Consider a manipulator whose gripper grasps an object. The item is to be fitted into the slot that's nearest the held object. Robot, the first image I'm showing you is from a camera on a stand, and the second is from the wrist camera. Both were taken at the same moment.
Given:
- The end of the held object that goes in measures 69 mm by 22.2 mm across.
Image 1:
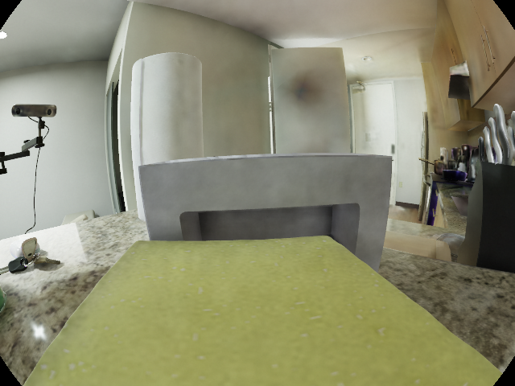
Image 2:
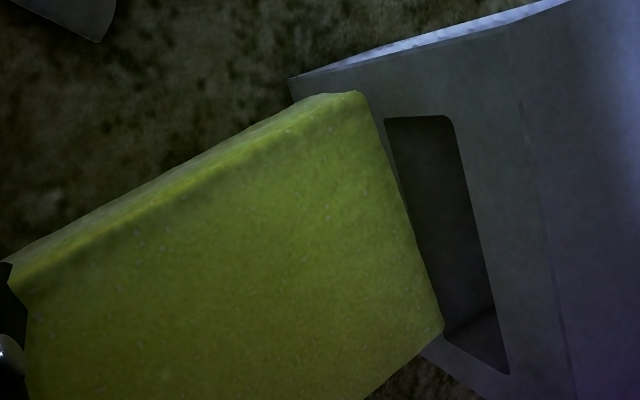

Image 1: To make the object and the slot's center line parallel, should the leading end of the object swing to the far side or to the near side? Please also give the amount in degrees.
1° to the near side

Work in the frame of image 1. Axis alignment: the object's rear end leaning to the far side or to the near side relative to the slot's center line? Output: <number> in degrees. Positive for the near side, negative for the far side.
1

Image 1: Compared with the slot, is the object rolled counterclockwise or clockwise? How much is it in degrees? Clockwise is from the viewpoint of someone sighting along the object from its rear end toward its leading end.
3° clockwise

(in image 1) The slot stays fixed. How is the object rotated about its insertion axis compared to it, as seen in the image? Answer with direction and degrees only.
clockwise 3 degrees

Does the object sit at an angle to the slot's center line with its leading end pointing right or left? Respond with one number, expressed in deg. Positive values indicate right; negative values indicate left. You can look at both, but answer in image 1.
-7

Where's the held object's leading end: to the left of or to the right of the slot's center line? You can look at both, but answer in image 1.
left

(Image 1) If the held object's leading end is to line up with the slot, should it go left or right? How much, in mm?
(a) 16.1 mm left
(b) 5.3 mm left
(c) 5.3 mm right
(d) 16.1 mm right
d

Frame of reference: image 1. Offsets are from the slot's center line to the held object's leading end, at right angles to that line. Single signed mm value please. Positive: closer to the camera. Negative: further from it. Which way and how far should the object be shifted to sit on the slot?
2.7

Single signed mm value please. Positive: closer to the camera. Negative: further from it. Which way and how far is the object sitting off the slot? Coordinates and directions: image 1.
-2.7
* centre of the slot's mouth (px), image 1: (274, 240)
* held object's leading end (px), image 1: (233, 266)
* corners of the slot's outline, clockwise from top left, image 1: (178, 212), (360, 201), (354, 258), (189, 271)
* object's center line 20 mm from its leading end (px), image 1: (239, 302)
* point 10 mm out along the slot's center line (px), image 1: (278, 251)
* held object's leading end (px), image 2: (386, 211)
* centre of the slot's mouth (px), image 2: (447, 247)
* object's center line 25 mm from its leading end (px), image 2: (309, 265)
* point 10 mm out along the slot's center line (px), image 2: (418, 263)
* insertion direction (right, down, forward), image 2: [0.84, -0.40, 0.36]
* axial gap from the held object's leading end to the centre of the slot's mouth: 12.9 mm
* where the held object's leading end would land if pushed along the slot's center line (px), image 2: (424, 192)
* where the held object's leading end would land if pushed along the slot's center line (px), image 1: (235, 250)
